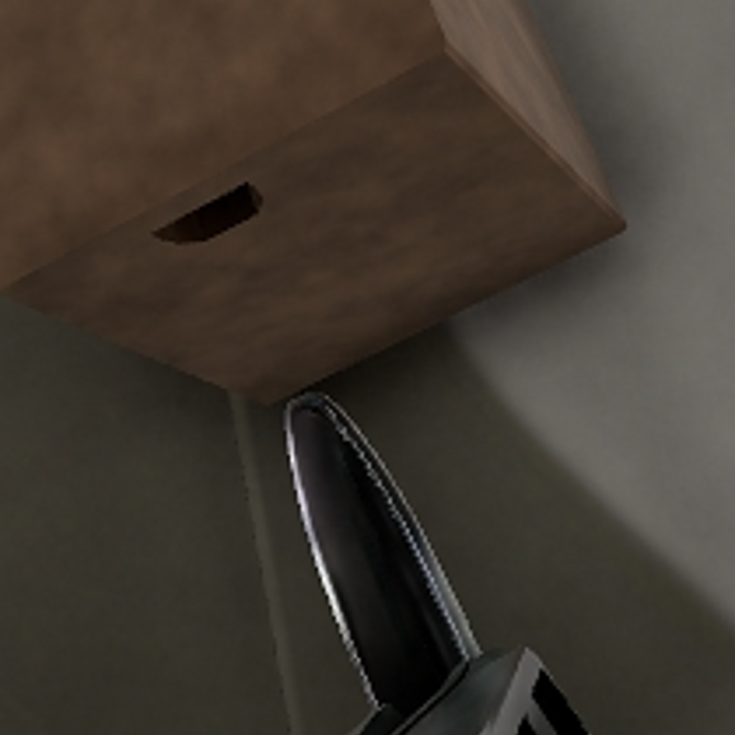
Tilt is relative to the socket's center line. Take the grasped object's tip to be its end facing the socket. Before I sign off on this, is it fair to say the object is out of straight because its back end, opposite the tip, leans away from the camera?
Yes
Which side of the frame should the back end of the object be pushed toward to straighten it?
Left
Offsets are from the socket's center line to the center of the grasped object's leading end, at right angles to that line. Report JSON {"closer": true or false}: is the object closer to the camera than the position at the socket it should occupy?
{"closer": true}
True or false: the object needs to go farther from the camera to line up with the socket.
True
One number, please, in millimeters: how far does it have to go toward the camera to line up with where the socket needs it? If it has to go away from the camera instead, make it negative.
-8.8 mm
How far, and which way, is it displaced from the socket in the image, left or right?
2.5 mm right
